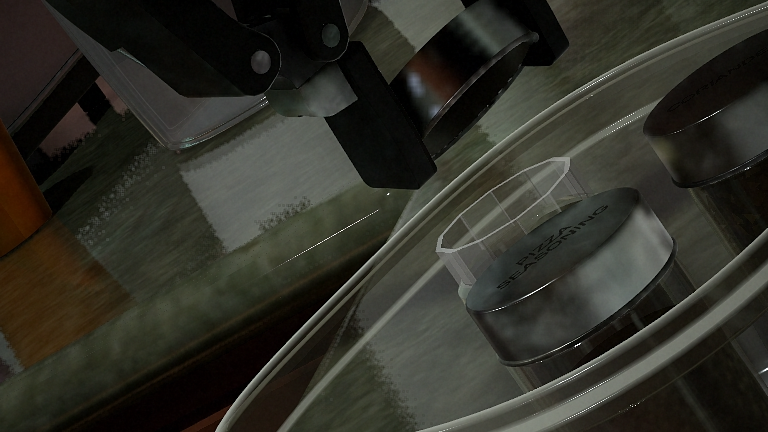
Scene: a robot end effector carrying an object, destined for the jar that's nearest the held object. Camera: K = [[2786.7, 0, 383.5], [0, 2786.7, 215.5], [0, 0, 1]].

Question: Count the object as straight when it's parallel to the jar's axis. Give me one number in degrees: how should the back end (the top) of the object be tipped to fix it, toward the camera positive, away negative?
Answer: +21°
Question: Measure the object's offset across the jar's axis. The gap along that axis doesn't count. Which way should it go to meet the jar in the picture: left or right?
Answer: Left
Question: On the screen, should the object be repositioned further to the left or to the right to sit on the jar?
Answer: It should be repositioned further to the left.
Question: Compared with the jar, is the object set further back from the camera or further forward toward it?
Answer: Further back
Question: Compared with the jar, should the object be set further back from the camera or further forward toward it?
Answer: Further forward
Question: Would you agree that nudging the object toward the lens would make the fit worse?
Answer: No
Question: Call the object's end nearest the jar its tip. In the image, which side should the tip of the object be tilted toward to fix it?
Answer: Left
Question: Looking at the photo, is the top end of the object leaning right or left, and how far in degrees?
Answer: Left, 12°
